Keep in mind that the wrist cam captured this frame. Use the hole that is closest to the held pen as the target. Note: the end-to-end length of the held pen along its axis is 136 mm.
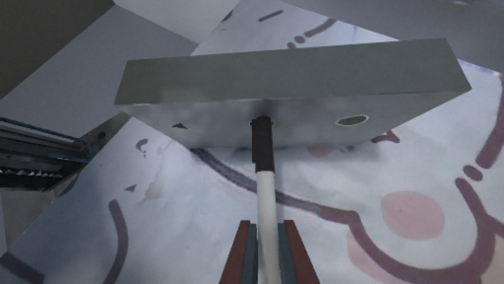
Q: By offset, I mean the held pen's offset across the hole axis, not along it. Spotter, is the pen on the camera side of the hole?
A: Yes
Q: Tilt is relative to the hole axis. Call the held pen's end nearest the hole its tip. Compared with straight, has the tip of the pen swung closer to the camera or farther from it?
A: farther
